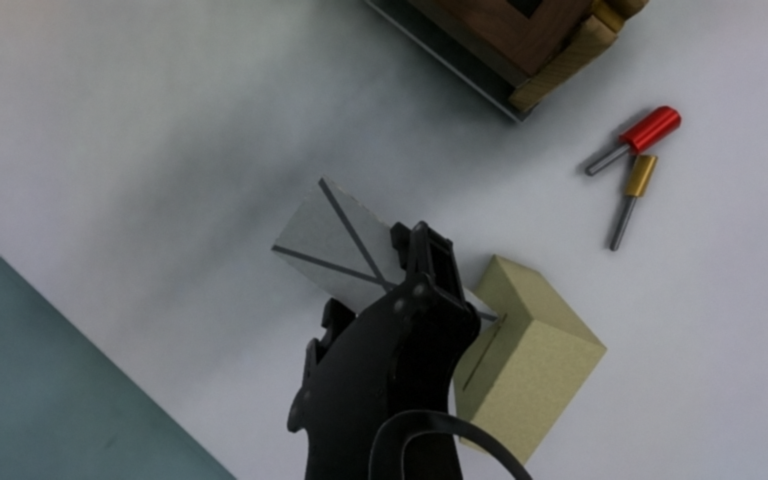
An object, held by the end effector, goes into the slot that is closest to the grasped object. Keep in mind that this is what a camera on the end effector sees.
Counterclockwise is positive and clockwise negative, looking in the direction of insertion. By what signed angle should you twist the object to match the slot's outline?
+5°
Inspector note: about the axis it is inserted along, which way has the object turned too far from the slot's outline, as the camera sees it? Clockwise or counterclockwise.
clockwise
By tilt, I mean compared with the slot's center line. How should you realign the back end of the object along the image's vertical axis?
Tilt it down
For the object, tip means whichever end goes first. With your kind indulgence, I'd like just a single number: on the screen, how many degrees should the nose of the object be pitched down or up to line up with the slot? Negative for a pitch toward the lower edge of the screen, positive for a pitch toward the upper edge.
+14°
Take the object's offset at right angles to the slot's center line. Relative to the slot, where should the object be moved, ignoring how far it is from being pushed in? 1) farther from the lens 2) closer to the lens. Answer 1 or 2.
2
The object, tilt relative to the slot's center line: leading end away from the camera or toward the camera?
Away
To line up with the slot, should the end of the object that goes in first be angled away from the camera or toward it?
toward
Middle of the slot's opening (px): (483, 353)
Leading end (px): (466, 345)
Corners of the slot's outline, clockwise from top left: (506, 312), (507, 315), (463, 392), (462, 388)
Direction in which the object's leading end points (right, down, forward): [0.78, 0.61, 0.12]
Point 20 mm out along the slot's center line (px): (451, 340)
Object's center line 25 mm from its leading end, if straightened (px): (427, 329)
